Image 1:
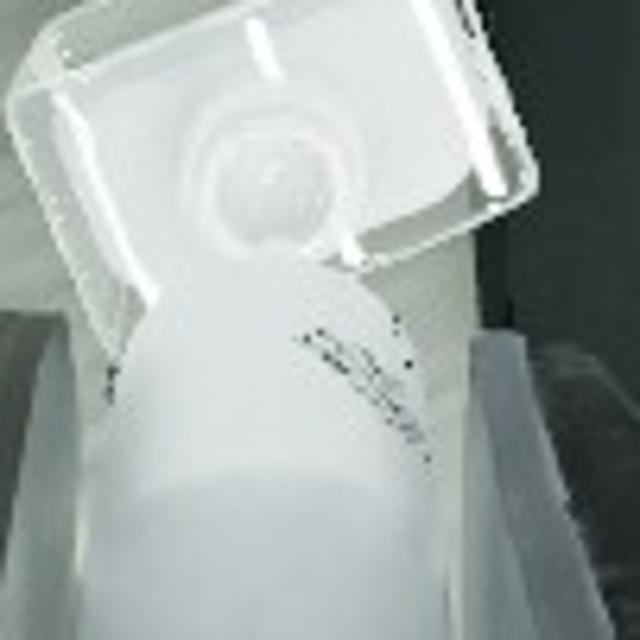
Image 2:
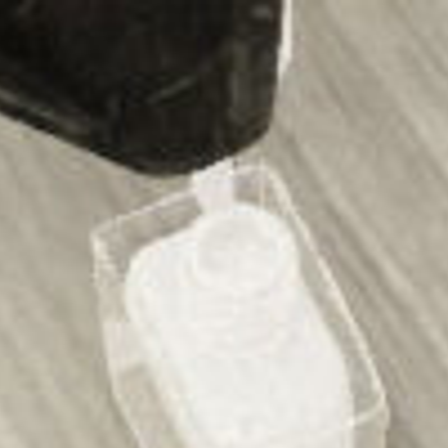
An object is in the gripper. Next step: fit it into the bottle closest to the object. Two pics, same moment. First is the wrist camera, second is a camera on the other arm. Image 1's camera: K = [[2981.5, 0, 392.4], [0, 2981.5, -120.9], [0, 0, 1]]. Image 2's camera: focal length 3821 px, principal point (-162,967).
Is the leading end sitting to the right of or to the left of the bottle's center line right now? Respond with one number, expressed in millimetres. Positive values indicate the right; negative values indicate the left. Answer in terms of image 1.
-0.1
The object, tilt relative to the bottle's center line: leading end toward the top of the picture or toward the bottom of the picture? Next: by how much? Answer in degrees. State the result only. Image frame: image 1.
Up, 1.4 deg
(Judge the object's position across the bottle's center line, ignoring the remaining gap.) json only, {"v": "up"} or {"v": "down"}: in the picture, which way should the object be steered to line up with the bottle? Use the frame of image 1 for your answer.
{"v": "up"}
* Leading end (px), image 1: (272,255)
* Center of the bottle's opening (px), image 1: (274,195)
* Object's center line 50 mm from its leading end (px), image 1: (264,576)
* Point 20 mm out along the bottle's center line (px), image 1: (276,279)
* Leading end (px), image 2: (214,208)
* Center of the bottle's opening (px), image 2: (236,247)
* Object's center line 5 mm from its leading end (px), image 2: (212,179)
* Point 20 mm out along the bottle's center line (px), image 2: (234,135)
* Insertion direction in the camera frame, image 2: [0.11, 0.34, 0.93]
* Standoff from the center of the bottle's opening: 7.2 mm
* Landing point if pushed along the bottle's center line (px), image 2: (216,247)
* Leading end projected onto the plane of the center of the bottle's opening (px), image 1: (272,226)
